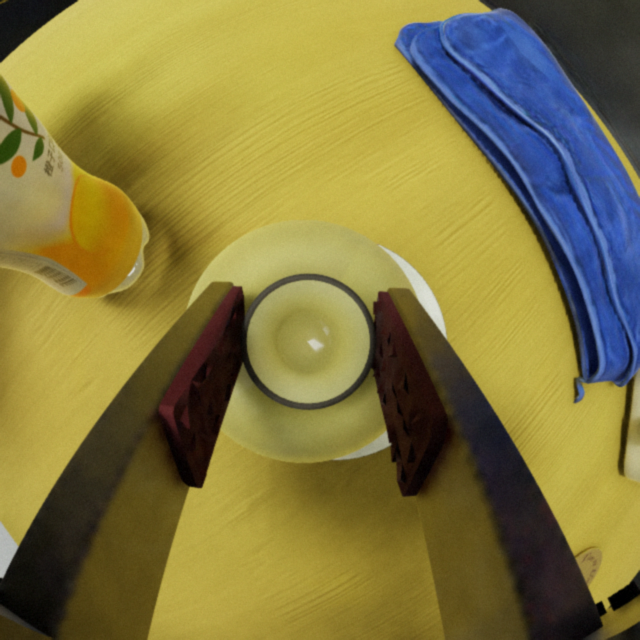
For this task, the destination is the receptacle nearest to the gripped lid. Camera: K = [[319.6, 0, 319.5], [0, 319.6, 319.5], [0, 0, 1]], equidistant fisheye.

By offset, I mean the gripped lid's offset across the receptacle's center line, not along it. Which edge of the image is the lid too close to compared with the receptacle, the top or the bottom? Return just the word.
top
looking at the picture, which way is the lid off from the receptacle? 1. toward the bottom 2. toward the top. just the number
2
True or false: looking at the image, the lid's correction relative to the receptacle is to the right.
True
